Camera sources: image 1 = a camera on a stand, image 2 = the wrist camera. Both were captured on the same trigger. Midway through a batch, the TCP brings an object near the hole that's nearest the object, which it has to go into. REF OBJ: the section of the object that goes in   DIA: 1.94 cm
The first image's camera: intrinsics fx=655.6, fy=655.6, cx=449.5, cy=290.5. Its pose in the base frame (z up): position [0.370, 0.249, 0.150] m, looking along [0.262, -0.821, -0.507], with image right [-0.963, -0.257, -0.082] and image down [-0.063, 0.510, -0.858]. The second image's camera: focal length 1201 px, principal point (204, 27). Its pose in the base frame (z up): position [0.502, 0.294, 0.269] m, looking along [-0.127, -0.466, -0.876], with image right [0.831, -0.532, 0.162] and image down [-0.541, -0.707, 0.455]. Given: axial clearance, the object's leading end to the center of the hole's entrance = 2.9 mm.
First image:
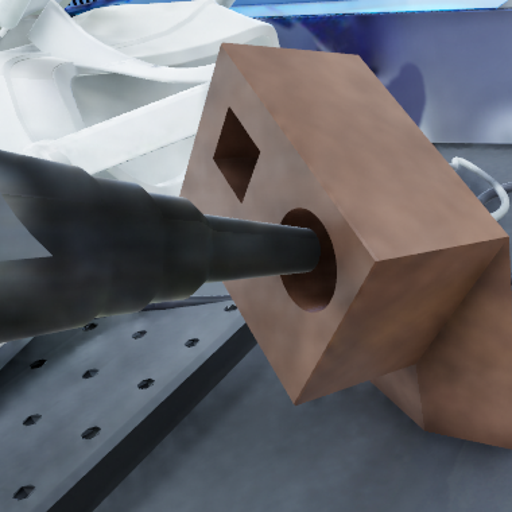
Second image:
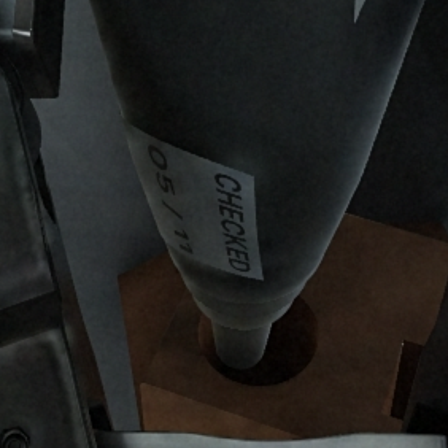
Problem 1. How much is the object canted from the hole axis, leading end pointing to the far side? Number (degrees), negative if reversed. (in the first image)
5
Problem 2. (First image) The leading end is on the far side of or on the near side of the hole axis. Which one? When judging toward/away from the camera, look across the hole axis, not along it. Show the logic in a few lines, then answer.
The first image: leading end at (306, 250), hole at (304, 260)
The second image: leading end at (240, 345), hole at (258, 331)
Let g be the gap along the axis, d the offset away from the first image's camera, and s the offset downward in the first image
s ≈ -2.4 mm
In the first image it looks -0.8 mm out along the axis: 0.84 g + 0.54 d = -0.8
In the second image it looks -3.6 mm across the axis (right is positive): 0.83 d - 0.56 s = -3.6
Solving: g = 2.9 mm, d = -6.0 mm
=> near side
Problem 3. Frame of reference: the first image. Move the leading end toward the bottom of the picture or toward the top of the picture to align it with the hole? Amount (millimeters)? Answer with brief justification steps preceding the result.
Leading end at (306, 250), hole at (304, 260)
Gap along the axis ≈ 2.9 mm
Pushed straight in, it lands at (317, 248)
Its miss has a component of 10.2 px toward the top of the picture
Scale that way ≈ 4.26 px/mm
Offset = 10.2 / 4.26 = 2.4 mm
=> 2.4 mm down
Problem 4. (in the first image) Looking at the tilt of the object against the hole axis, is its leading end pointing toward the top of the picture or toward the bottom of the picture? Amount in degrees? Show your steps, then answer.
Leading end at (306, 250)
50 mm back along its center line: (68, 247)
If it were straight, that would be at (65, 288)
The difference has a component of 39.5 px toward the top of the picture
At about 5.81 px/mm, that's 39.5 / 5.81 = 6.8 mm
Its tail end leans asin(6.8 / 50) = 8° that way, so its leading end points toward the bottom of the picture
=> 8° down
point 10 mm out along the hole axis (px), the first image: (267, 267)
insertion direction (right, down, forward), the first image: [0.69, -0.18, 0.70]
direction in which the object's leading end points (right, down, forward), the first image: [0.65, -0.04, 0.76]
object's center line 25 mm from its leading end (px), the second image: (241, 291)
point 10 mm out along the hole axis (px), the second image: (259, 304)
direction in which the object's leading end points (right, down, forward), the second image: [0.01, 0.62, 0.79]
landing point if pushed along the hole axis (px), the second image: (240, 353)
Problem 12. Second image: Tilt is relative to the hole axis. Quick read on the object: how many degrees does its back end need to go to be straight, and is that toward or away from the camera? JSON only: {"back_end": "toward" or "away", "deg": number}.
{"back_end": "away", "deg": 9}
